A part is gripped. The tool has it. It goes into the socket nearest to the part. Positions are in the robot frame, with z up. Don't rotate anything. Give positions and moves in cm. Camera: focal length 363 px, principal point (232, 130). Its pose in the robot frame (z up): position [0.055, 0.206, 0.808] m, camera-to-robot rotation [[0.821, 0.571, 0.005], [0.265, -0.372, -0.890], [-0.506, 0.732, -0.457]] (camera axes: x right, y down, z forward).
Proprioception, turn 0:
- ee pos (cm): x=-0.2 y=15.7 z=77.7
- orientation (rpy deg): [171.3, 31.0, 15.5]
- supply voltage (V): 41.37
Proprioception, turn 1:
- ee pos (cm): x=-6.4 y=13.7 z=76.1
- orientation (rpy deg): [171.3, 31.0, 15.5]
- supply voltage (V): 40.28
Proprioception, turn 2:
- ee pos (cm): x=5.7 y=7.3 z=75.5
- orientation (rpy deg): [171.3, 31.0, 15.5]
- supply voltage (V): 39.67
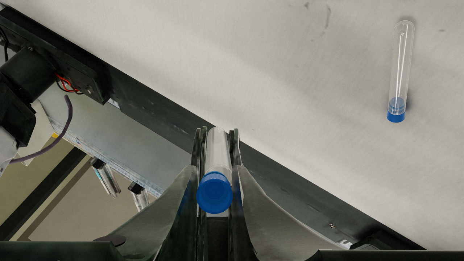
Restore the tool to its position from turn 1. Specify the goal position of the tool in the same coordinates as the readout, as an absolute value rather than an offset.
x=-6.4 y=13.7 z=76.1

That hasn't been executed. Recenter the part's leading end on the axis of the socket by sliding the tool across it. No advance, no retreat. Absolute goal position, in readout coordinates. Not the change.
x=5.8 y=7.4 z=75.4
